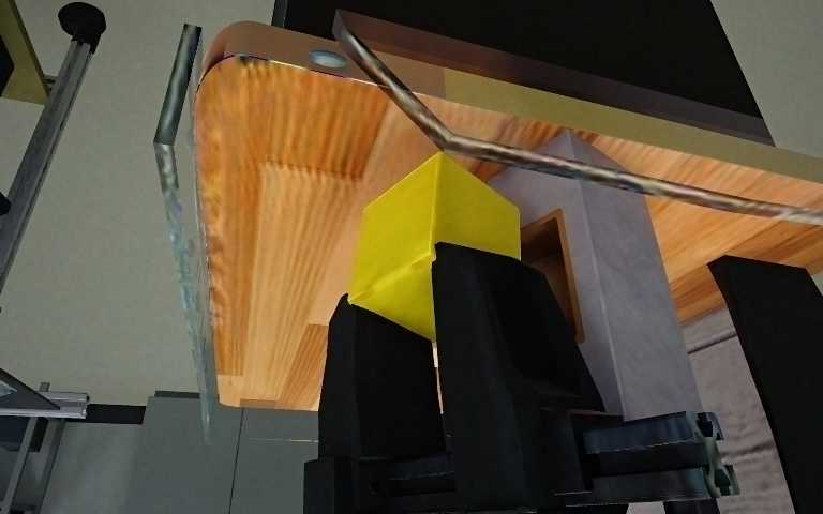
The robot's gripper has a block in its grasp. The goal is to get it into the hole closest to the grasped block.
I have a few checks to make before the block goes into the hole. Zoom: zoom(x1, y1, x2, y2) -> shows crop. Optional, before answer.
zoom(360, 160, 700, 500)
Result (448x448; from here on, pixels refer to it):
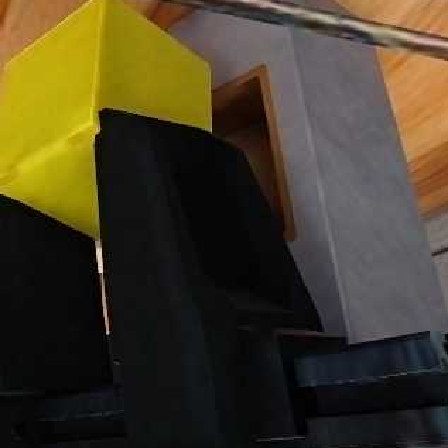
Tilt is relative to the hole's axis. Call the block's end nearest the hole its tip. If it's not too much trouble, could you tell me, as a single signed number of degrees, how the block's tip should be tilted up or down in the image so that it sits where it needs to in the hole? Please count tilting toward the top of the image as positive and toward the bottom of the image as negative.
+8.3°
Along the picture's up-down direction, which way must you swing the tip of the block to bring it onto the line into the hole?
Upward
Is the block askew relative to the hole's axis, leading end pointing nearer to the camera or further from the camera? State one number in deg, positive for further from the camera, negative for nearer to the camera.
-4.5
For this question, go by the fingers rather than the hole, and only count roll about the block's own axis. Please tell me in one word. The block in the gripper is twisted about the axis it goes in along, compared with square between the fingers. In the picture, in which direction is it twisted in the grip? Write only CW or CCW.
CCW
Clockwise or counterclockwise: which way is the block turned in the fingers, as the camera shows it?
counterclockwise
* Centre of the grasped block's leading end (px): (154, 156)
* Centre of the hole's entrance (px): (205, 176)
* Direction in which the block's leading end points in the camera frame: [0.76, 0.43, 0.49]
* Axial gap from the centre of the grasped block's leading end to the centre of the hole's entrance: 15 mm
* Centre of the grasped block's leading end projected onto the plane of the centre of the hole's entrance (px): (207, 175)
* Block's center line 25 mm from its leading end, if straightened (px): (51, 118)
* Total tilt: 9.4°
